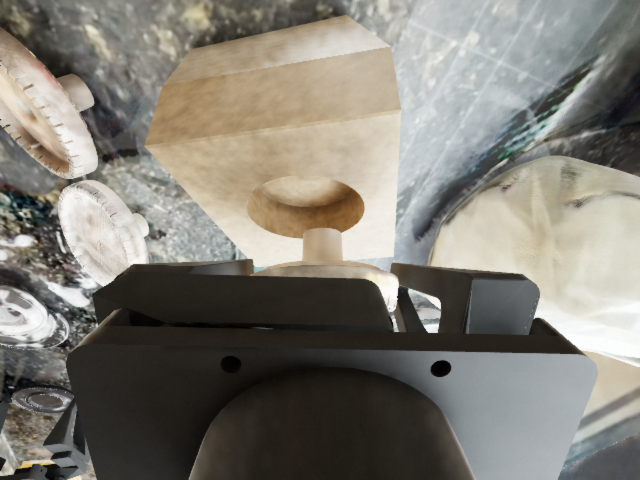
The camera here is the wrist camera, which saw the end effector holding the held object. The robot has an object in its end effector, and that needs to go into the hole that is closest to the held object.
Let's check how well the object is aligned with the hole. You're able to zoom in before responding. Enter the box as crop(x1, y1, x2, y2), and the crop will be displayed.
crop(190, 100, 440, 350)
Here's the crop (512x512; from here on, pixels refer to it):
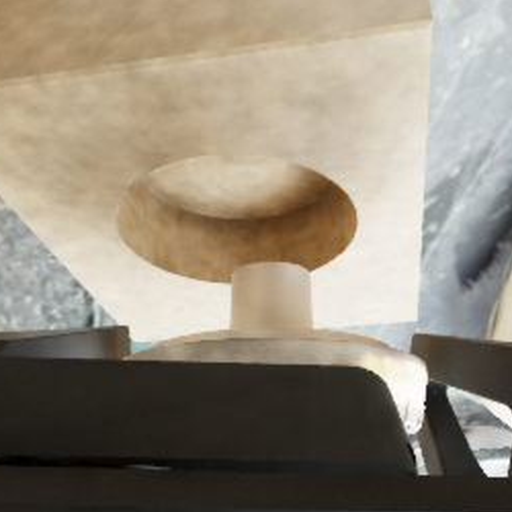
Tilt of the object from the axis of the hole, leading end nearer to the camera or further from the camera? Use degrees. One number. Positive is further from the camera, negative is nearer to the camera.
-9
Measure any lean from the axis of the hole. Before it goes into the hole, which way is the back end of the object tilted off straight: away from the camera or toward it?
The back end is tilted 9° away from the camera.
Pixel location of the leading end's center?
(271, 274)
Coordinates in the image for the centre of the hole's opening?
(237, 229)
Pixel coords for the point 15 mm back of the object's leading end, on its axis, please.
(271, 334)
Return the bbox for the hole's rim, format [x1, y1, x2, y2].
[114, 154, 358, 284]
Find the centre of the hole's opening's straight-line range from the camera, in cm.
17.2 cm
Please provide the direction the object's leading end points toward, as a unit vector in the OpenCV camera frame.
[0.00, -0.95, 0.31]
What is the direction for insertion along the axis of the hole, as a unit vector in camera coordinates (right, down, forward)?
[-0.01, -0.89, 0.45]
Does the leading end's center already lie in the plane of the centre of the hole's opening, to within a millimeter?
no
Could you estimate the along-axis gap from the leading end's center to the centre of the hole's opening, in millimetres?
13.4
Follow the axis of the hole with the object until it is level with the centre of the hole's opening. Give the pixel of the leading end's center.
(270, 227)
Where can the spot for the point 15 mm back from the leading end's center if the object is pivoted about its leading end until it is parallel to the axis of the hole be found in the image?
(271, 331)
